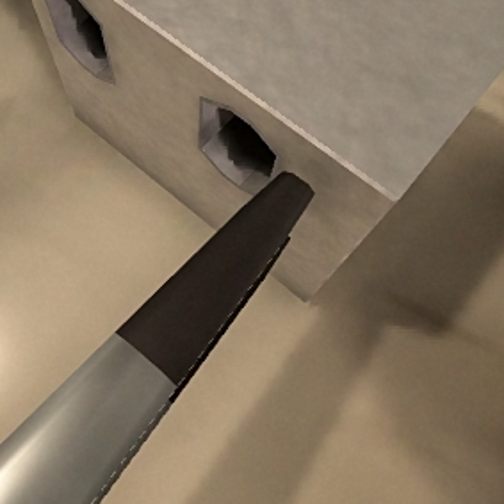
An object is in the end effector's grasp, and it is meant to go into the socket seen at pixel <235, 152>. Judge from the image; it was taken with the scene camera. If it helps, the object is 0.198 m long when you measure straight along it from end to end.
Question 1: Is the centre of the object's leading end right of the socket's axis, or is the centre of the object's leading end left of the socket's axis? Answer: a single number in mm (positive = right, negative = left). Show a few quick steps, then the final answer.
Leading end at (286, 208), socket at (235, 152)
Gap along the axis ≈ 4.0 mm
Pushed straight in, it lands at (303, 189)
Its miss has a component of 75.0 px right
Scale that way ≈ 6.61 px/mm
Offset = 75.0 / 6.61 = 11.3 mm
Answer: +11.3

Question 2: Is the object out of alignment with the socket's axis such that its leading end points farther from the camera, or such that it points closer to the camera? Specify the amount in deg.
Farther, 8°

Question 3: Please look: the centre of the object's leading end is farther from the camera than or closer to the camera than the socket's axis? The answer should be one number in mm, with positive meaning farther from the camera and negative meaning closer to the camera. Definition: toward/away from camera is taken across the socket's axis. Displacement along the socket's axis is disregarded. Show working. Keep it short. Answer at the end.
Leading end at (286, 208), socket at (235, 152)
Gap along the axis ≈ 4.0 mm
Pushed straight in, it lands at (303, 189)
Its miss has a component of 18.5 px closer to the camera
Scale that way ≈ 2.87 px/mm
Offset = 18.5 / 2.87 = 6.4 mm
Answer: -6.4
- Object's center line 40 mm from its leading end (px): (85, 440)
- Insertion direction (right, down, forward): [0.66, -0.70, 0.28]
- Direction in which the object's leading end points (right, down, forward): [0.63, -0.66, 0.41]
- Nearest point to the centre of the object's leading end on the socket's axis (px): (218, 169)
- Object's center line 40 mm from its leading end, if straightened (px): (85, 436)
